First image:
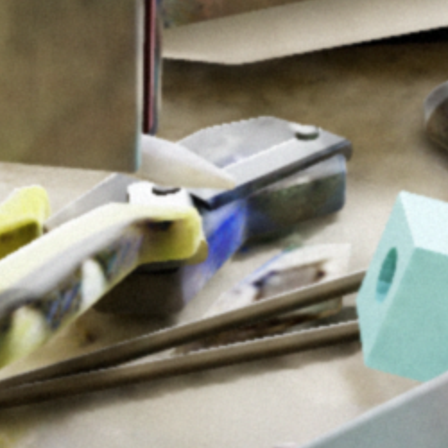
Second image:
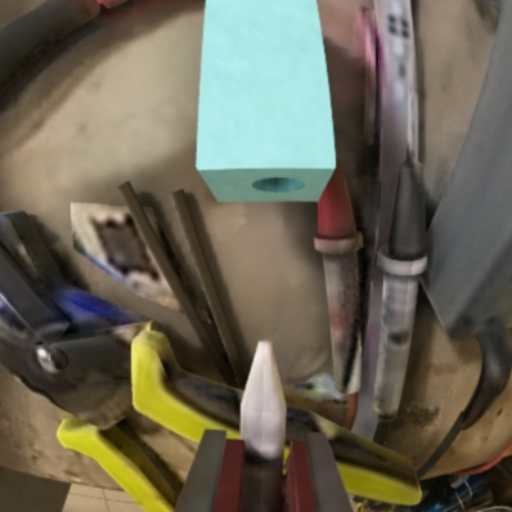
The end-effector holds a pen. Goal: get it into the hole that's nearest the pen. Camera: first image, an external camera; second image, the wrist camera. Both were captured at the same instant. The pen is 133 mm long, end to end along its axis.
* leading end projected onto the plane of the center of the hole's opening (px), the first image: [401, 228]
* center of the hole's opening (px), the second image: [278, 185]
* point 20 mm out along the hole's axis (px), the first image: [263, 242]
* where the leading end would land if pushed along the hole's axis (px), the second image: [264, 172]
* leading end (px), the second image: [264, 340]
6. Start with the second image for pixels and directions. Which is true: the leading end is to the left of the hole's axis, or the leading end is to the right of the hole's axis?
left
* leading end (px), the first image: [235, 184]
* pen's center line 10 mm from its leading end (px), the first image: [174, 166]
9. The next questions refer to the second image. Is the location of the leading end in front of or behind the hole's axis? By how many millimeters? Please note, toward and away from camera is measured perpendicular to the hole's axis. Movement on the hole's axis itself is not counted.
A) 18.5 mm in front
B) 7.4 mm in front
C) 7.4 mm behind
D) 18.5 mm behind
B
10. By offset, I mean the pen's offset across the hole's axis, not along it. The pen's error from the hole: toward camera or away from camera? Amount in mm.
Toward camera, 7.4 mm.
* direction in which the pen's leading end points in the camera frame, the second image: [0.01, -1.00, 0.05]
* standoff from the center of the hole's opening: 26.7 mm
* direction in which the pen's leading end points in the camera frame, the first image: [0.96, 0.28, -0.02]
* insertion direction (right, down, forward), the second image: [0.01, -1.00, 0.02]
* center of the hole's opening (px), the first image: [386, 275]
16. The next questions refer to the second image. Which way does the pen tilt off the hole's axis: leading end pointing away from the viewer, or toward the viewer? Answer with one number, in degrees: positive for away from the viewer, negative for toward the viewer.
1
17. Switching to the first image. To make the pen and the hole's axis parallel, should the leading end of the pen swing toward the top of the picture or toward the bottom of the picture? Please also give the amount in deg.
1 degree up
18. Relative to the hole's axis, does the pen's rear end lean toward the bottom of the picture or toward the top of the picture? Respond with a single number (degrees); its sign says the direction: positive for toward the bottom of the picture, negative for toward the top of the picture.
-1
